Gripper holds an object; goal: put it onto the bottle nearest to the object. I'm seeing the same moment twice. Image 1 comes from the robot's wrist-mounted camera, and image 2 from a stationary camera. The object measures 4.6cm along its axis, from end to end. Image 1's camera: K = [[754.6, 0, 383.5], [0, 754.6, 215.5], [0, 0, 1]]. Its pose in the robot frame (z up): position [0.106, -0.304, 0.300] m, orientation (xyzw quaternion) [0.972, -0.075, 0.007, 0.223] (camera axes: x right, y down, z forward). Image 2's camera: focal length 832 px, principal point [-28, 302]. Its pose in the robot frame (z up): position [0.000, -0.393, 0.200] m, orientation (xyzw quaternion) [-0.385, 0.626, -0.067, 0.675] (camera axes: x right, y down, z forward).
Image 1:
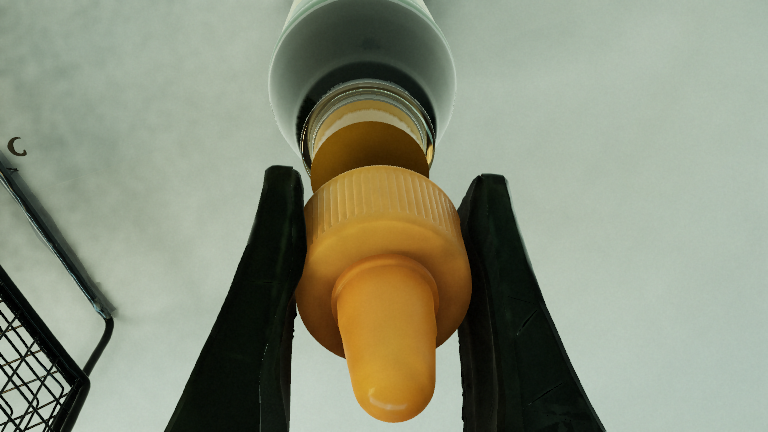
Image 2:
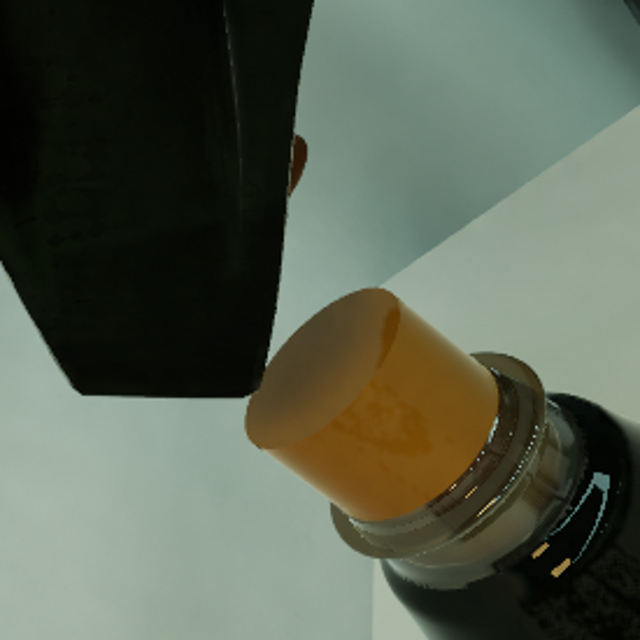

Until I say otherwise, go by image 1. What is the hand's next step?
Tilt the object's tail end 2° nearer to the camera, pivoting on its leading end. Shift the object 4 mm nearer to the camera. Then slide it straight on.
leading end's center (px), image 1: [378, 240]
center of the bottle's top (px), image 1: [369, 177]
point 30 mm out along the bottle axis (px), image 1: [374, 243]
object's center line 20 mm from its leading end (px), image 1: [385, 299]
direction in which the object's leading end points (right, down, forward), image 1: [-0.07, -0.46, 0.88]
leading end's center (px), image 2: [209, 240]
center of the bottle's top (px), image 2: [316, 367]
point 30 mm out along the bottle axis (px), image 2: [133, 223]
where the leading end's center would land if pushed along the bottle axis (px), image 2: [340, 344]
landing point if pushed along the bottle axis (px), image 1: [374, 194]
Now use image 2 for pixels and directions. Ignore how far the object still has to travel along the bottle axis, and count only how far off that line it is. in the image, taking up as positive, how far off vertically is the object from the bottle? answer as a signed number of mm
+4 mm
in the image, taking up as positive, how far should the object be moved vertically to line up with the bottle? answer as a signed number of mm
-4 mm
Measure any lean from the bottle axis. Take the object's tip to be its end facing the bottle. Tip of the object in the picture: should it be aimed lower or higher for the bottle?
higher
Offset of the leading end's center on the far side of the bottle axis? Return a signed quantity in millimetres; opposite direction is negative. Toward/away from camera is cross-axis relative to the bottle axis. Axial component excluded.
-1
